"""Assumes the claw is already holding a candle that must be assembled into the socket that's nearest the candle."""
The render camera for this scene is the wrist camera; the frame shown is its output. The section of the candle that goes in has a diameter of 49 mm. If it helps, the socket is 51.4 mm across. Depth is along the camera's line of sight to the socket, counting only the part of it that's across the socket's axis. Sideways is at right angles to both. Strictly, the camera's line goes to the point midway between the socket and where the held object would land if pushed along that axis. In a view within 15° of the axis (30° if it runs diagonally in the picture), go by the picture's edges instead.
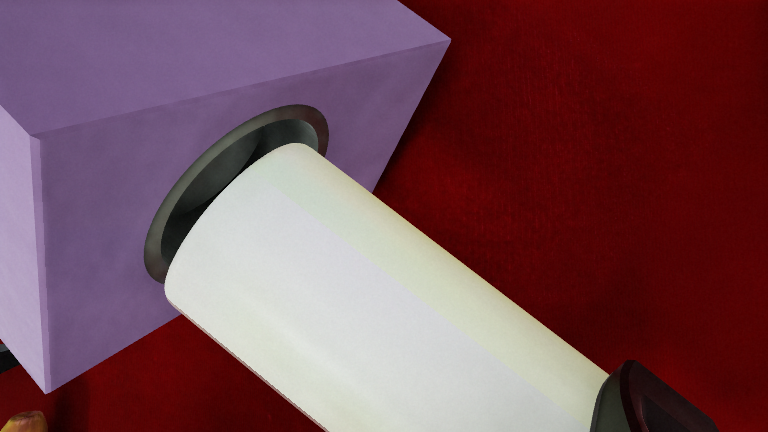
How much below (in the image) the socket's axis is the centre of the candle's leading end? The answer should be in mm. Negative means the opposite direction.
+5.1
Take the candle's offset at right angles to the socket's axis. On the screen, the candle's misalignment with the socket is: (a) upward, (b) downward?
(b) downward
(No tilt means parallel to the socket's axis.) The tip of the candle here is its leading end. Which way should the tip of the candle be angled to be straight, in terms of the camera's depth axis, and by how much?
Away from the camera, 7°
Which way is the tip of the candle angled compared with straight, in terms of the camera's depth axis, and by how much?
Toward the camera, 7°
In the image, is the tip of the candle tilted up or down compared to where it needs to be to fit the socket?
down
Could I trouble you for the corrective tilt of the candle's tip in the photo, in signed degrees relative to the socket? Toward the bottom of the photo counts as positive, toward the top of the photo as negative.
-5°
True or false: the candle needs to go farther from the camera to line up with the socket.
True
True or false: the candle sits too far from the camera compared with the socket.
False
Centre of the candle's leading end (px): (241, 221)
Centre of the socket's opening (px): (247, 199)
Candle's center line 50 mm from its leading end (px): (405, 351)
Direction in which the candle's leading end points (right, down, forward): [-0.79, -0.60, 0.10]
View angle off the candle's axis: 72°
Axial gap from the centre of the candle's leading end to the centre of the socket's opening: 6.9 mm
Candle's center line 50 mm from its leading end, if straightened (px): (394, 366)
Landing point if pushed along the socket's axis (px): (222, 203)
